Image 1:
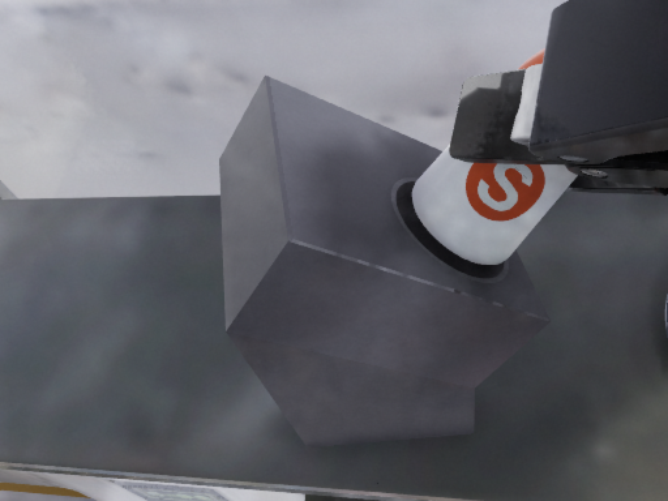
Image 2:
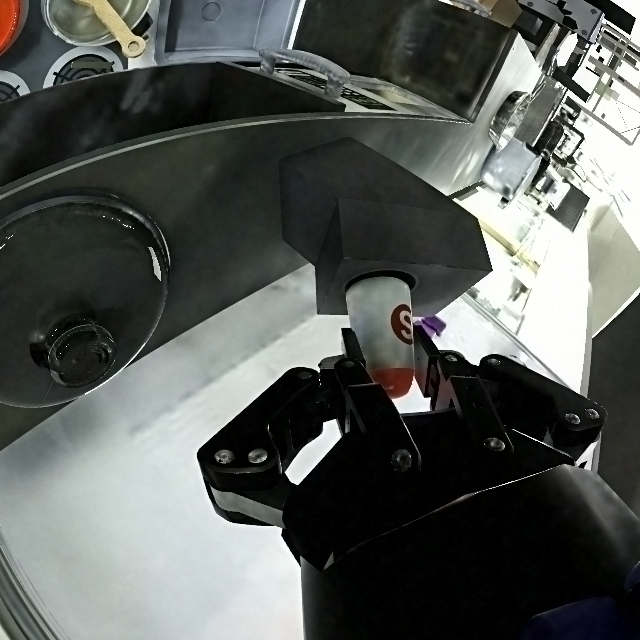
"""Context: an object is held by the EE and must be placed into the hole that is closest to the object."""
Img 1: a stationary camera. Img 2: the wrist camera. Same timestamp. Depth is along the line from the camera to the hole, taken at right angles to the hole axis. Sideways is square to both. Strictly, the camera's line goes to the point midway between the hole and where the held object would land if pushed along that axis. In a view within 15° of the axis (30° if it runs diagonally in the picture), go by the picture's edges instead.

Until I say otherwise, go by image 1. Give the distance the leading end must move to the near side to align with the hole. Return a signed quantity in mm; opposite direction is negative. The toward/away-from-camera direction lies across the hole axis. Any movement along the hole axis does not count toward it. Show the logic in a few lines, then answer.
Image 1: leading end at (455, 226), hole at (451, 227)
Image 2: leading end at (377, 288), hole at (380, 287)
Let g be the gap along the axis, d the offset away from image 1's camera, and s the offset to the right in image 1
s ≈ 0.8 mm
In image 1 it looks 1.3 mm out along the axis: 0.9 g + 0.44 d = 1.3
In image 2 it looks -1.8 mm across the axis (right is positive): -0.89 d - 0.46 s = -1.8
Solving: g = 0.7 mm, d = 1.6 mm
=> 1.6
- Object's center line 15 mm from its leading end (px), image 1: (487, 189)
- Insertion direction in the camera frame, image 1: [-0.50, 0.66, 0.56]
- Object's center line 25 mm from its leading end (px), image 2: (382, 332)
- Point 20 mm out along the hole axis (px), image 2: (384, 321)
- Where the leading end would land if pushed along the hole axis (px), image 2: (377, 287)
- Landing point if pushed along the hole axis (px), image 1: (454, 227)
